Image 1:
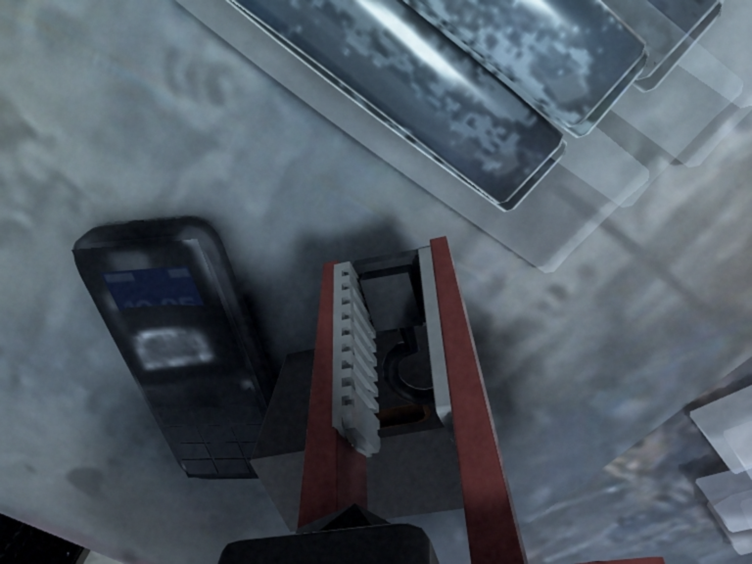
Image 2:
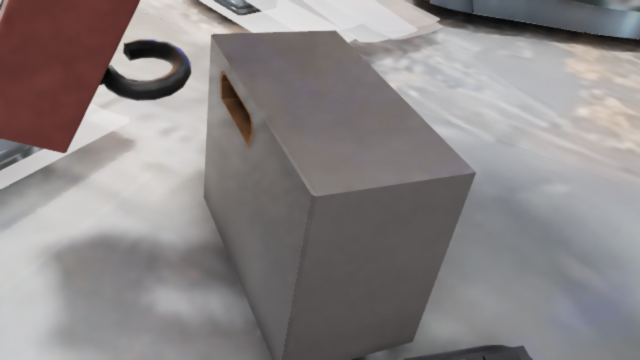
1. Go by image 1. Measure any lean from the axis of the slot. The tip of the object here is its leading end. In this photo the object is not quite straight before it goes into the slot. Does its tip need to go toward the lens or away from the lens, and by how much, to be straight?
Away from the lens, 6°
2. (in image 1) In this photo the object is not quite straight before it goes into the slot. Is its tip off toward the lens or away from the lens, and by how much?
Toward the lens, 6°
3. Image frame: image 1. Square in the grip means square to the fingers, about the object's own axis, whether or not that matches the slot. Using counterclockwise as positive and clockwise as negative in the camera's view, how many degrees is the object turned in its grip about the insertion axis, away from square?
-6°
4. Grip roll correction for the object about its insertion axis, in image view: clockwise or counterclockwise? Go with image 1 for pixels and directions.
counterclockwise
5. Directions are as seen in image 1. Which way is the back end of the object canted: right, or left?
It's canted right.
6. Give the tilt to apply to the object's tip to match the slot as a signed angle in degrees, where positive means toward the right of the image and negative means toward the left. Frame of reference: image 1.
+2°
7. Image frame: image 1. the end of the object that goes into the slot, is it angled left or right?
left
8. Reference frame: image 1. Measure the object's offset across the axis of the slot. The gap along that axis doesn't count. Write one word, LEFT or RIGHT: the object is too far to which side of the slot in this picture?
RIGHT
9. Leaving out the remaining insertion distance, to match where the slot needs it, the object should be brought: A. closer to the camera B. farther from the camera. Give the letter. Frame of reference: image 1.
B
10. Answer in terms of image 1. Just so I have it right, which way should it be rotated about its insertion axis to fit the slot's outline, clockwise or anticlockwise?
Anticlockwise
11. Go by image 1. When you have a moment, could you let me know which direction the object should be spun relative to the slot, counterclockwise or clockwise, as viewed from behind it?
Counterclockwise
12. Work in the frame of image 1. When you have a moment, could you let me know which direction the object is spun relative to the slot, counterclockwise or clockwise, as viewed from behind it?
Clockwise
